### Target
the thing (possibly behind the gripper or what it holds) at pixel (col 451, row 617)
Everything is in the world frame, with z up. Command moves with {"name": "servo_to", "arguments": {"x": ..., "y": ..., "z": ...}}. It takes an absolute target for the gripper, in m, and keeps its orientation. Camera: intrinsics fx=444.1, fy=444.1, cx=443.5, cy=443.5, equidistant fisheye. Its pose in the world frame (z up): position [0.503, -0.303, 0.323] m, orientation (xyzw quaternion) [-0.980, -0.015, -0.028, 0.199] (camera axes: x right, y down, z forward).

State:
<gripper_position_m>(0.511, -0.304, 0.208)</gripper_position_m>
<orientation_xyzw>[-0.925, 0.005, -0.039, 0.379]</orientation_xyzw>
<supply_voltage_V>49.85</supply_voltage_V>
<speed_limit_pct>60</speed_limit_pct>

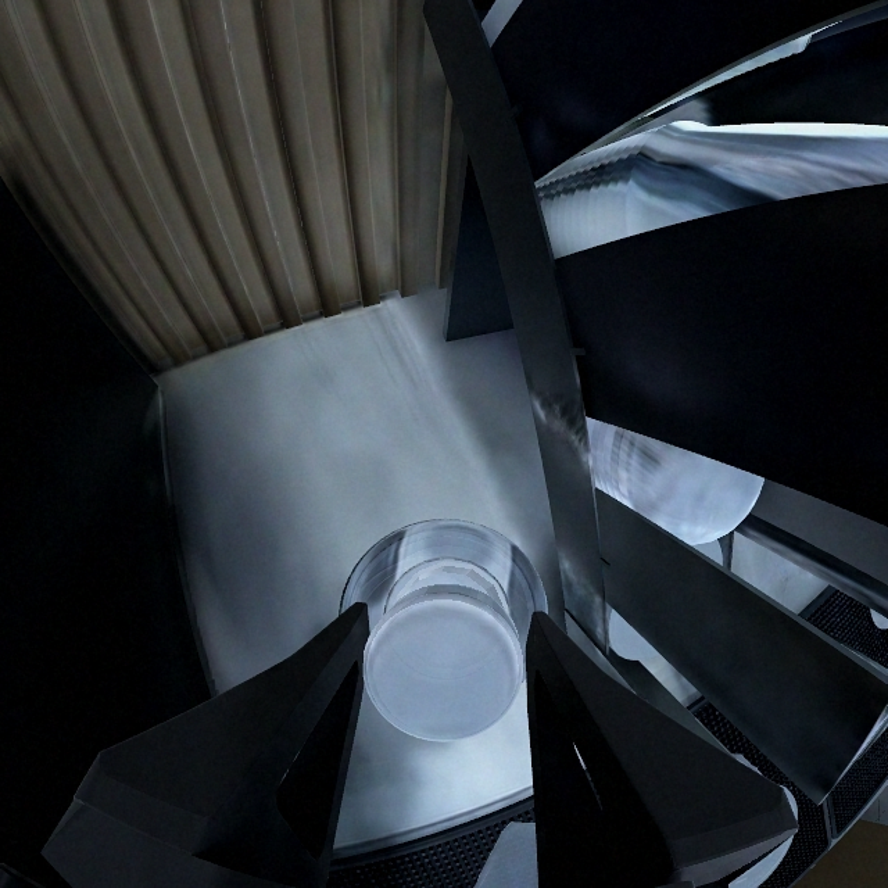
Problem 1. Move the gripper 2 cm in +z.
{"name": "servo_to", "arguments": {"x": 0.511, "y": -0.304, "z": 0.228}}
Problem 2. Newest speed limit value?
60%
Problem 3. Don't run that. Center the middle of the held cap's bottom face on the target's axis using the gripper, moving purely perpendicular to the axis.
{"name": "servo_to", "arguments": {"x": 0.513, "y": -0.293, "z": 0.208}}
